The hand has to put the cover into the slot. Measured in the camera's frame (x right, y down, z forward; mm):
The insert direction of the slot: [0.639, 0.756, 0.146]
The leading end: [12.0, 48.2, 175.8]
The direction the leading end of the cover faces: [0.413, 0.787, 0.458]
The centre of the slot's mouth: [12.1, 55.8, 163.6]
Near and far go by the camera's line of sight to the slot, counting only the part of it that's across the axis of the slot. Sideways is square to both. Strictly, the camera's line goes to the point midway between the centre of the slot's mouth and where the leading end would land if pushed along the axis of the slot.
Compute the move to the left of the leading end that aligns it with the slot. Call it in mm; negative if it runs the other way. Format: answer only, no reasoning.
6.8
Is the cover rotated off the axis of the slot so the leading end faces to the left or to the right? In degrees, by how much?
8.2° left
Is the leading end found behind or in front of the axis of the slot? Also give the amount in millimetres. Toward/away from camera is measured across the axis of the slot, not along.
12.0 mm behind
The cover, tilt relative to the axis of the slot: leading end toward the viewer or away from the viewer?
away
